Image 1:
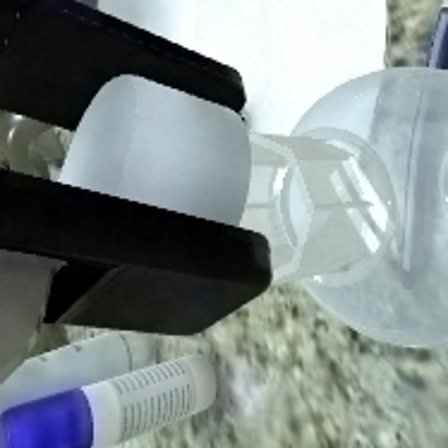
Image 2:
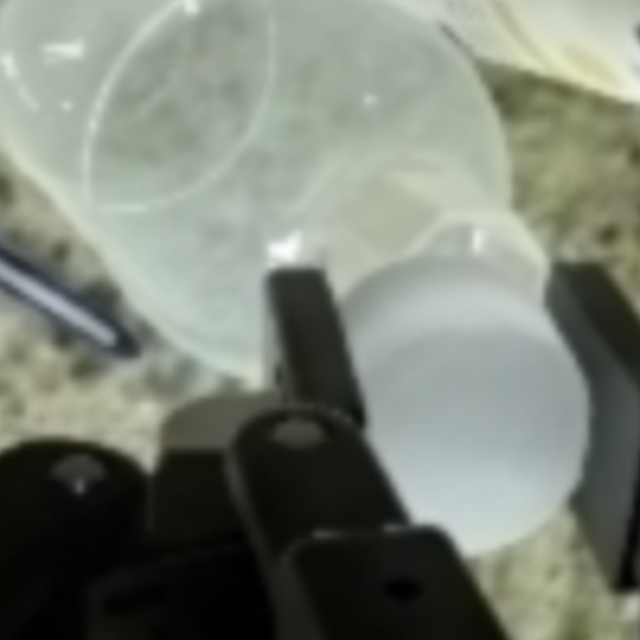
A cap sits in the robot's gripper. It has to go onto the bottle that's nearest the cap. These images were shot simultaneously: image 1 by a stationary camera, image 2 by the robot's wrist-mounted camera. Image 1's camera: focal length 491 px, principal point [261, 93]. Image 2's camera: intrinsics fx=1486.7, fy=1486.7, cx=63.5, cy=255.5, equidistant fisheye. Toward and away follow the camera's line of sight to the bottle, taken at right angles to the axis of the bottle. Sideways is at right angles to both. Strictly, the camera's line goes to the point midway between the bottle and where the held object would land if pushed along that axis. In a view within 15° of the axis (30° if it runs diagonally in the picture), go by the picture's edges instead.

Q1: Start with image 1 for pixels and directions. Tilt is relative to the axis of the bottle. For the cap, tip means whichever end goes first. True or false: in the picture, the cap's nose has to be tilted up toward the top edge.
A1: True
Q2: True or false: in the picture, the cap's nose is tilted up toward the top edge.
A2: False
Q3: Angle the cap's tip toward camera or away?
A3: away
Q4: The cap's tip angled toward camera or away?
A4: toward
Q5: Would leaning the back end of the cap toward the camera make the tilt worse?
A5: No
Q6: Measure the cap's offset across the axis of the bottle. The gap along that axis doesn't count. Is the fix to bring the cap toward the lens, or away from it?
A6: Toward the lens, 8.1 mm.
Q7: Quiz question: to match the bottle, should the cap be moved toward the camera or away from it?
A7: Toward it
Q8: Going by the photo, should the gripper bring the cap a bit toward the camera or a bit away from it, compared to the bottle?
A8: A bit toward the camera, 8.1 mm.
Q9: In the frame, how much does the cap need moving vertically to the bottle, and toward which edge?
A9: 2.7 mm, toward the bottom edge
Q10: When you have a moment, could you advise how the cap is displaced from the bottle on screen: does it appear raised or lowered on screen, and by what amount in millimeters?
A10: Raised, 2.7 mm
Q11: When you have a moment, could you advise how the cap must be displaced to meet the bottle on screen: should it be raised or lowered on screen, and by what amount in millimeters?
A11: Lowered, 2.7 mm
